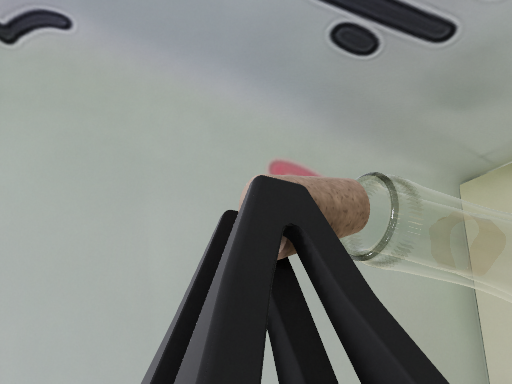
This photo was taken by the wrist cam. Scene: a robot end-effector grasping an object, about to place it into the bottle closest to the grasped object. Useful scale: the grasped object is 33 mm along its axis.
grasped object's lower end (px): (349, 205)
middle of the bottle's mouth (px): (361, 214)
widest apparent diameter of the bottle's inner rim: 72 px
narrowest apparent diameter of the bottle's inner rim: 47 px
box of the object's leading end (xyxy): [329, 177, 372, 233]
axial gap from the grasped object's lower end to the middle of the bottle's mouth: 5.1 mm
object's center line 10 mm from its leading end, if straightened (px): (323, 198)
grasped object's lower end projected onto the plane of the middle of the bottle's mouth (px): (363, 209)
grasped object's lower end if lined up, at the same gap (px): (348, 211)
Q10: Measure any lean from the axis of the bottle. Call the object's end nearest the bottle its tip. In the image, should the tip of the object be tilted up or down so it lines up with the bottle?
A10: down
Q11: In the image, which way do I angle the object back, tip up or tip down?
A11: Tip down
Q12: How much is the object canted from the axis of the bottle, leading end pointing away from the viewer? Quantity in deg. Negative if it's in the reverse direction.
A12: +12
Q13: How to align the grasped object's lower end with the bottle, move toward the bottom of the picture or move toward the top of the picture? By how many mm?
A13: 1.8 mm down
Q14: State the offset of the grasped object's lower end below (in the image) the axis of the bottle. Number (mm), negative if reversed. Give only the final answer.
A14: -1.8
